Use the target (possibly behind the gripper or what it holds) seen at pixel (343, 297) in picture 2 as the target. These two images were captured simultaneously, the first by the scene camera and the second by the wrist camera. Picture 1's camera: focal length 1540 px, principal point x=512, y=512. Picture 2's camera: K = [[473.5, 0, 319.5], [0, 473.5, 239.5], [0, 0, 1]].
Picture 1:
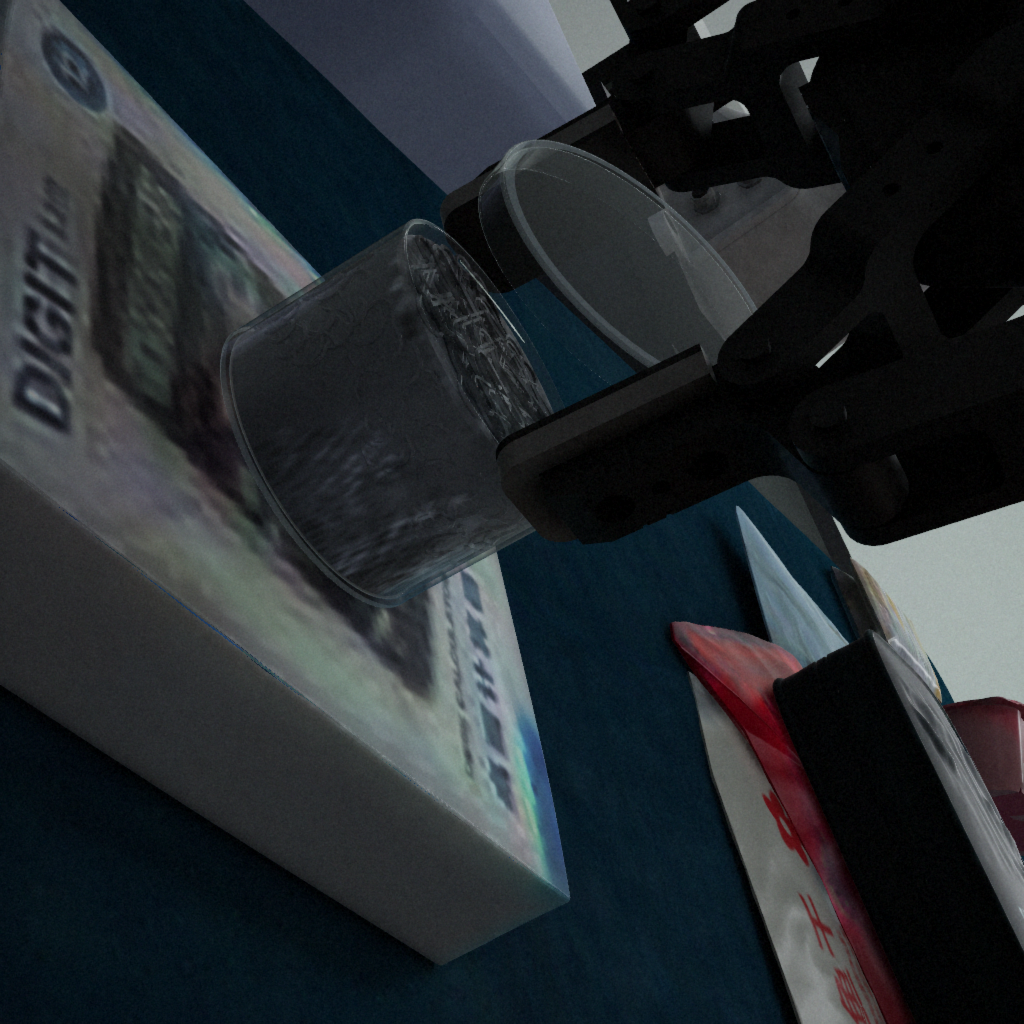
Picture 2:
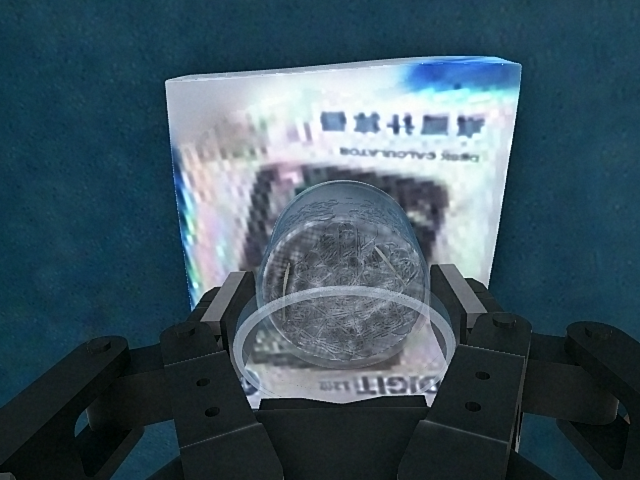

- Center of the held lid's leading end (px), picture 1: x=618, y=293
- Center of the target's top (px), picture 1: x=502, y=360
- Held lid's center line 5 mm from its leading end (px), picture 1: x=637, y=273
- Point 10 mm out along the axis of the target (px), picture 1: x=550, y=332
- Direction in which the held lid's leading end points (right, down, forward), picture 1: [-0.59, 0.61, 0.53]
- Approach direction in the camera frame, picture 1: [-0.84, 0.46, 0.29]
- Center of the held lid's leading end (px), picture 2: x=343, y=338
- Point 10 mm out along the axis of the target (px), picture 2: x=343, y=313
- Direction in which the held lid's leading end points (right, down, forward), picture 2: [0.01, -0.69, 0.72]
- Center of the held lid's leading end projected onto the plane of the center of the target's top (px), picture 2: x=342, y=297
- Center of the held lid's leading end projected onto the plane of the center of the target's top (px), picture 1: x=502, y=361

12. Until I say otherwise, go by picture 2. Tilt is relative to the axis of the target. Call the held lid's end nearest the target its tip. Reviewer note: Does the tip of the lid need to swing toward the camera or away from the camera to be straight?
The tip needs to swing 21.3° away from the camera.

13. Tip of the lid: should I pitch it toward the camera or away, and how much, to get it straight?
Away, 21.3°

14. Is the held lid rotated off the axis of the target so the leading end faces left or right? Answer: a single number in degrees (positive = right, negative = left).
-1.1
